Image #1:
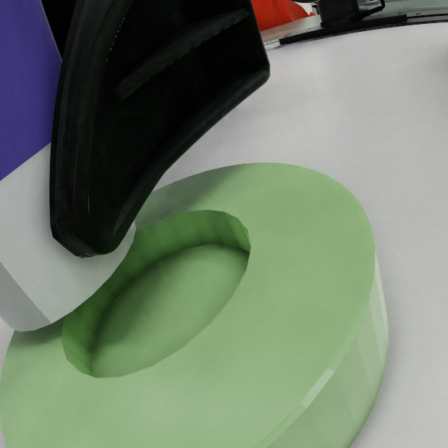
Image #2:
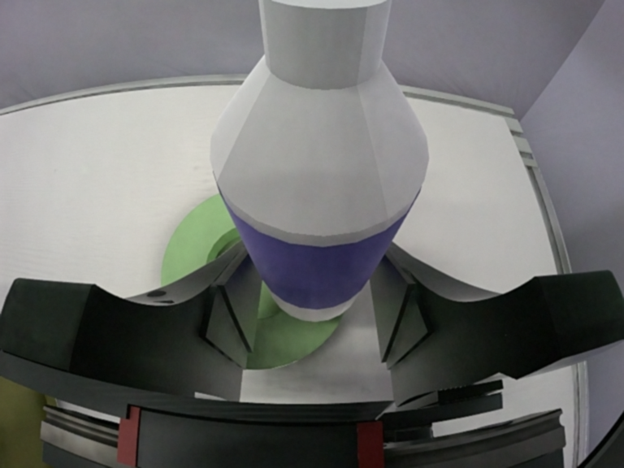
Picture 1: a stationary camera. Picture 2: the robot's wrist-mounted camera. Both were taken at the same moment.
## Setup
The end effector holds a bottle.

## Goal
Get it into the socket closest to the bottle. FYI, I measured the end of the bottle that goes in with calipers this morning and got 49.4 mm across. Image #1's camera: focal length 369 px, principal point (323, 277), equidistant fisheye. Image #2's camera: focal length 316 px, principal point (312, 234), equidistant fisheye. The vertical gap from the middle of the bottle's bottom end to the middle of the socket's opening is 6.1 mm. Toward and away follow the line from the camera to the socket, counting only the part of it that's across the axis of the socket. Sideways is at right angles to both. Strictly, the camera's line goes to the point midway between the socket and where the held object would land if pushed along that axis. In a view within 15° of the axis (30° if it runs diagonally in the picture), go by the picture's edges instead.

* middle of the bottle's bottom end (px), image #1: (64, 263)
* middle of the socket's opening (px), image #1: (146, 279)
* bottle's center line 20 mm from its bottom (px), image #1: (28, 208)
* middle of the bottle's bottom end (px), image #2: (314, 274)
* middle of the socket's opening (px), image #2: (254, 268)
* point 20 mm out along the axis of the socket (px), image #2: (250, 256)
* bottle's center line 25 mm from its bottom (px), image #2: (315, 257)
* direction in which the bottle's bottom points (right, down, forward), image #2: [0.00, 0.41, 0.91]
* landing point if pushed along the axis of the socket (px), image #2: (313, 277)
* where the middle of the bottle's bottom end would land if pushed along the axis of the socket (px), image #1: (76, 277)
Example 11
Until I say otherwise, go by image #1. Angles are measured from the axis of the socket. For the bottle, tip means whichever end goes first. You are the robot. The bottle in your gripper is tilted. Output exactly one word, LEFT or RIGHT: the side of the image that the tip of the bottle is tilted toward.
LEFT
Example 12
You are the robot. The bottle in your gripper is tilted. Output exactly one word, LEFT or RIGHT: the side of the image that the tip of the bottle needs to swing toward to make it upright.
RIGHT
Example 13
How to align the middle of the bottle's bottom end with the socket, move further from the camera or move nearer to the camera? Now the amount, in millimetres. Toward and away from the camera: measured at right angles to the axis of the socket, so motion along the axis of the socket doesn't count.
29 mm nearer
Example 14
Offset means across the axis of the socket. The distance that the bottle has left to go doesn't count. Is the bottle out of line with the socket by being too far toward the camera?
No
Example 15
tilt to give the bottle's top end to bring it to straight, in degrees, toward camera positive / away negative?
-4°
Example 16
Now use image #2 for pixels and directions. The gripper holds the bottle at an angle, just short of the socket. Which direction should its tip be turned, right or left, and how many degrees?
Left, 4 degrees
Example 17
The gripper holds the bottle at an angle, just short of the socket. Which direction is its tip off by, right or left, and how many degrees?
Right, 4 degrees
